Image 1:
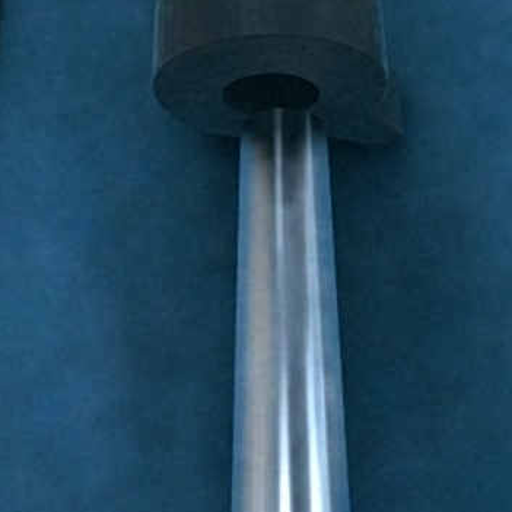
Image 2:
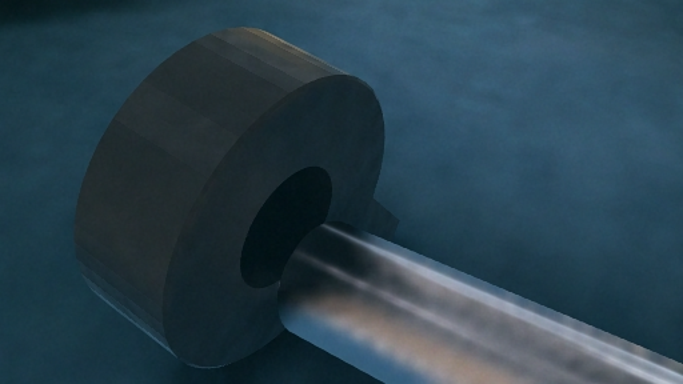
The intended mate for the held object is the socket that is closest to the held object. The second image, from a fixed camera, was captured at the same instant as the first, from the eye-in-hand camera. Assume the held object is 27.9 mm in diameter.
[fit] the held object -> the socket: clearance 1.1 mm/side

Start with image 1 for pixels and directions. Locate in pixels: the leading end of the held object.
(283, 132)
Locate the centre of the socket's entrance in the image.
(271, 96)
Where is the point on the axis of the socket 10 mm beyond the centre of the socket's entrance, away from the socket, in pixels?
(271, 126)
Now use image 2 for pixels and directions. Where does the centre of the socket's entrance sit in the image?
(288, 228)
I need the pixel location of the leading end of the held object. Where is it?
(319, 277)
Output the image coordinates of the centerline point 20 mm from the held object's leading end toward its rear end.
(387, 310)
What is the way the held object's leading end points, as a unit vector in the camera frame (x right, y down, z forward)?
[-0.76, -0.30, 0.58]
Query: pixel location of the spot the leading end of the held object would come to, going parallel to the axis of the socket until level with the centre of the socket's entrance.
(300, 265)
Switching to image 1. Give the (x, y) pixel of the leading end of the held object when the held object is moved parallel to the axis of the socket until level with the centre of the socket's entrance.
(283, 116)
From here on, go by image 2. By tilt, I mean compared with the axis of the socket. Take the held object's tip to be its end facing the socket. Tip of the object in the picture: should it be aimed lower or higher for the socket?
higher
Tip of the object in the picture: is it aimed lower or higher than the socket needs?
lower
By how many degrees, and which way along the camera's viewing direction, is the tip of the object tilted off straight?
11° away from the camera
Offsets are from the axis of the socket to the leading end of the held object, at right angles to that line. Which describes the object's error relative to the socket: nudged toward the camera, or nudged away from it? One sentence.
It's nudged away from the camera.
